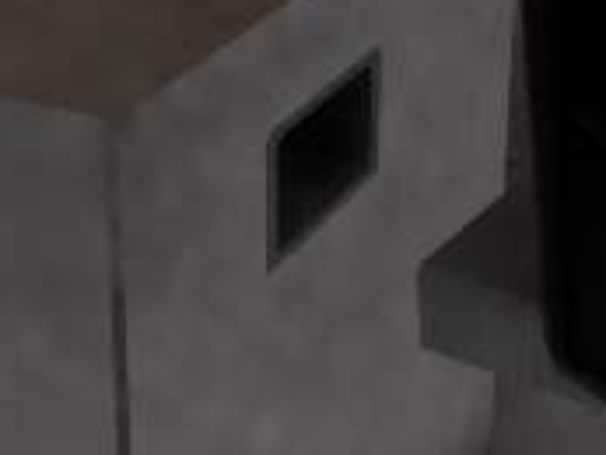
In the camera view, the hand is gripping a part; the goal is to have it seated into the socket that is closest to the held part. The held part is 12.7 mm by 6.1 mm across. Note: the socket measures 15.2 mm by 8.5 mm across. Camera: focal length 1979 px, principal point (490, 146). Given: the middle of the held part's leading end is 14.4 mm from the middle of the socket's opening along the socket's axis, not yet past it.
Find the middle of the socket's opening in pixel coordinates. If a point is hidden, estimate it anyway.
(326, 154)
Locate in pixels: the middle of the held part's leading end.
(472, 260)
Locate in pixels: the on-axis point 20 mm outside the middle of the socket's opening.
(596, 209)
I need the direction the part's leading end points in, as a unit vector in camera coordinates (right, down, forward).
[-0.85, -0.24, 0.47]
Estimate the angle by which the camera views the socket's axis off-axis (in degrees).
67°
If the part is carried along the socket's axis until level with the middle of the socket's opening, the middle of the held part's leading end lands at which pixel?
(272, 216)
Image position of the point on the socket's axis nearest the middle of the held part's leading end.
(517, 193)
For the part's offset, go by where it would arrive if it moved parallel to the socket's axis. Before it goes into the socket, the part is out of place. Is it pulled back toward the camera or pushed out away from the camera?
Pulled back
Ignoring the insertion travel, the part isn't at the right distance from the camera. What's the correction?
Move it farther from the camera.
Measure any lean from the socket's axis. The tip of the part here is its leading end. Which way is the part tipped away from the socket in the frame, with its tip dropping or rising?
rising
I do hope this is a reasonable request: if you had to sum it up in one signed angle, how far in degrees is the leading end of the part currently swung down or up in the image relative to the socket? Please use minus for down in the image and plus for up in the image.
+4°
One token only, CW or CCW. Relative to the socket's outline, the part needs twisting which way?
CW
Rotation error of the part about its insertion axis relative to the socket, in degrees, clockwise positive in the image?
-6
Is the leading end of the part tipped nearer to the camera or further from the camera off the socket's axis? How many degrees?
Further, 10°
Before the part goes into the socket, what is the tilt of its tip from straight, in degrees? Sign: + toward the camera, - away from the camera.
-10°
